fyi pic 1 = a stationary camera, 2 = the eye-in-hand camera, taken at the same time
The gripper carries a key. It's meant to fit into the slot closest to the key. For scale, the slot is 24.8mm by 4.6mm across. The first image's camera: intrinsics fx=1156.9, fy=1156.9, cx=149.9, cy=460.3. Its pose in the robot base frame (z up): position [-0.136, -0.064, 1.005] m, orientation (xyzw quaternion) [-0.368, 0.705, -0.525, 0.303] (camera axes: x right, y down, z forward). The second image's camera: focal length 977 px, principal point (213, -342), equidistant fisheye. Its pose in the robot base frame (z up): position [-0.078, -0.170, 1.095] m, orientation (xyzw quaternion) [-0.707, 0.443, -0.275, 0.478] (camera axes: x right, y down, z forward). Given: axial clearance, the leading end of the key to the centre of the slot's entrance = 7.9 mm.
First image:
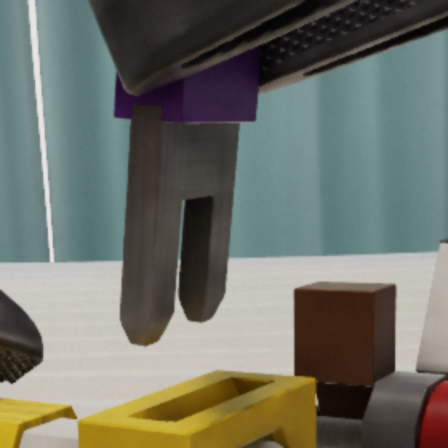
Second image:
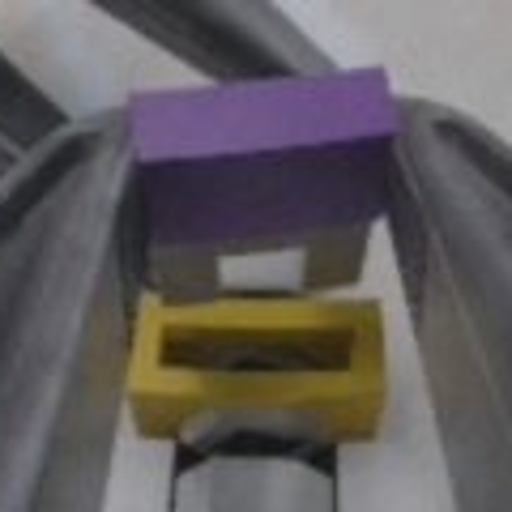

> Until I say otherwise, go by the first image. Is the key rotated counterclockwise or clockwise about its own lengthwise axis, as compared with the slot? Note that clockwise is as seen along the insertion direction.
Counterclockwise
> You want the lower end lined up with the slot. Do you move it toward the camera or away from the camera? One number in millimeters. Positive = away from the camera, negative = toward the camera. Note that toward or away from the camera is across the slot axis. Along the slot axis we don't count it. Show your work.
The first image: lower end at (174, 330), slot at (206, 397)
The second image: lower end at (259, 293), slot at (257, 349)
Let g be the gap along the axis, d the offset away from the first image's camera, and s the offset to the right in the first image
s ≈ -3.6 mm
In the first image it looks 8.2 mm out along the axis: 0.98 g + 0.21 d = 8.2
In the second image it looks 0.3 mm across the axis (right is positive): 0.87 d + 0.49 s = 0.3
Solving: g = 7.9 mm, d = 2.4 mm
=> -2.4
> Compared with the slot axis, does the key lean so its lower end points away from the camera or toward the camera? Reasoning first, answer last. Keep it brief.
If it were straight, the key would be seen about 81° from end-on
It's seen about 78° from end-on
Its top leans 81 - 78 = 3° toward the camera, so its lower end points away from the camera
=> Away
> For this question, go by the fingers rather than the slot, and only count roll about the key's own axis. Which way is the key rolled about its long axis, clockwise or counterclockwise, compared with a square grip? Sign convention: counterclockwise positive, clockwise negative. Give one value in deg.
6
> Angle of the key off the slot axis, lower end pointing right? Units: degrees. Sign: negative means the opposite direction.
-6
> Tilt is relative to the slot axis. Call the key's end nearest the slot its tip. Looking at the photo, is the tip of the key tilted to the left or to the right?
To the left.
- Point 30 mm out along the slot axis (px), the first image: (198, 141)
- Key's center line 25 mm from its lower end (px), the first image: (189, 116)
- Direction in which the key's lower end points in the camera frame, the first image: [-0.06, 0.95, 0.31]
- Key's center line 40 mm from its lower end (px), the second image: (263, 128)
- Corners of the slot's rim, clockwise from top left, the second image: (162, 325), (355, 327), (357, 369), (157, 366)
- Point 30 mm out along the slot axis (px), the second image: (256, 227)
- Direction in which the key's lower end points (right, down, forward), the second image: [0.03, 0.87, 0.50]
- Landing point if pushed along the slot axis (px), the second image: (259, 321)
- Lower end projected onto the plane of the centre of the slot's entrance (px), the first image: (176, 394)
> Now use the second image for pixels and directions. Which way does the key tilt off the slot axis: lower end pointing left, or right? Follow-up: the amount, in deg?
Left, 1°
